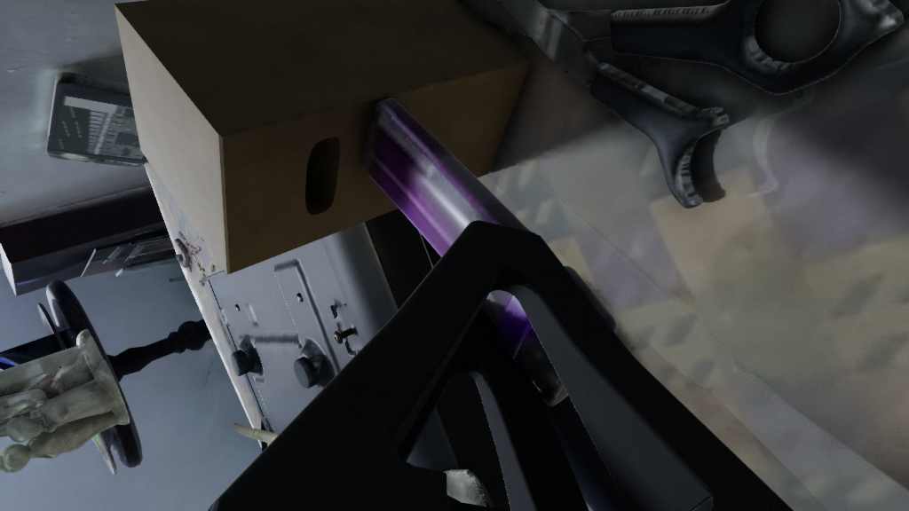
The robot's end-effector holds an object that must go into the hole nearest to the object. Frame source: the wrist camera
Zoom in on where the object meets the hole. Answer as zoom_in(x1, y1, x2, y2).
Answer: zoom_in(230, 20, 500, 290)
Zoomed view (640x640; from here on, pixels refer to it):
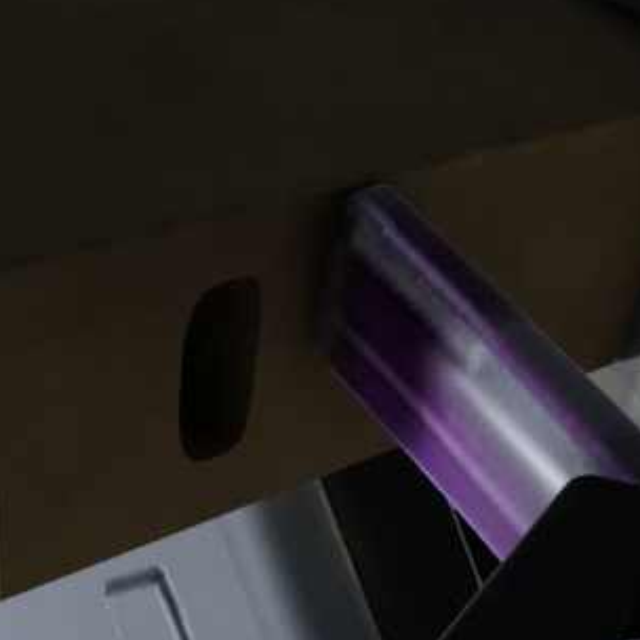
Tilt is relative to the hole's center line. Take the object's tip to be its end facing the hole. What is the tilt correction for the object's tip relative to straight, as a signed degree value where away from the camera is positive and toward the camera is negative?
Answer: -3°
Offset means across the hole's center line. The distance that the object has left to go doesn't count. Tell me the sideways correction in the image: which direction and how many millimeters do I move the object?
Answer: Left, 17 mm
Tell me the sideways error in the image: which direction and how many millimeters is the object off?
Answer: Right, 17 mm
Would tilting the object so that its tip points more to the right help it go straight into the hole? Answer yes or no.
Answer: no
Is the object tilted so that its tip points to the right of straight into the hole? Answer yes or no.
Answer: yes
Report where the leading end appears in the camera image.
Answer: (352, 279)
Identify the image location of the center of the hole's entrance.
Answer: (218, 375)
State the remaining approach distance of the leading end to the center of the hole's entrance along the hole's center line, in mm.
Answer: 2 mm
